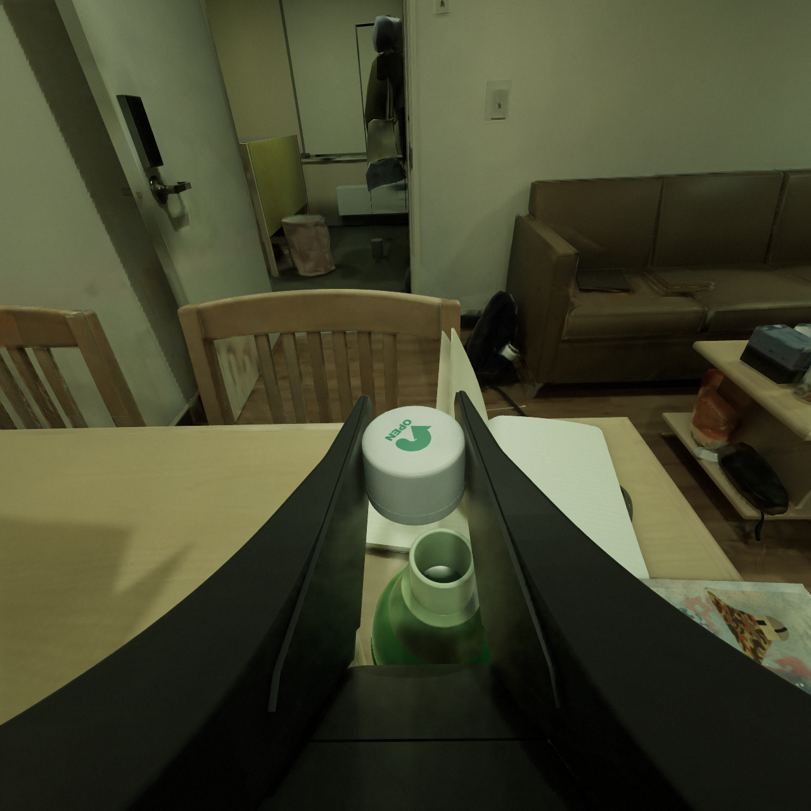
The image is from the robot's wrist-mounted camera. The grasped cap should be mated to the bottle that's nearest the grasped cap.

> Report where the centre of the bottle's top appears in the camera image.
(442, 555)
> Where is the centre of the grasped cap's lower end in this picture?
(415, 484)
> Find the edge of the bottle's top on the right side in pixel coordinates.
(476, 556)
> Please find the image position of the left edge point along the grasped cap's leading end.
(367, 484)
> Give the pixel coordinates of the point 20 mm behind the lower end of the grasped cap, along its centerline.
(412, 437)
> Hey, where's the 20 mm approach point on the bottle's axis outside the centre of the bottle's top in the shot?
(443, 522)
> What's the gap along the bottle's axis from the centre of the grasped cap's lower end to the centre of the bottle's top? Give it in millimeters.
39.3 mm
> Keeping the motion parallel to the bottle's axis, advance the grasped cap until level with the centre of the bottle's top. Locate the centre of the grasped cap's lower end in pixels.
(418, 555)
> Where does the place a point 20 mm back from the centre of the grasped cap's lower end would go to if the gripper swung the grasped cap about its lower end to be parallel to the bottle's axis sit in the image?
(413, 436)
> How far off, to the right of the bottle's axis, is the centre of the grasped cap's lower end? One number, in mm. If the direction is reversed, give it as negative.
-9.1
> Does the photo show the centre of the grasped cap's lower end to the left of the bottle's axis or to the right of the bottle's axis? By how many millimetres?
Left, 9.1 mm
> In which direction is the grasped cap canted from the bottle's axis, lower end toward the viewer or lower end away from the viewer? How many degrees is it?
Away, 2°
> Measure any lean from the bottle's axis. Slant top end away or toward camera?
away
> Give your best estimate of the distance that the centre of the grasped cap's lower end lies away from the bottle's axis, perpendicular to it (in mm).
9.1 mm
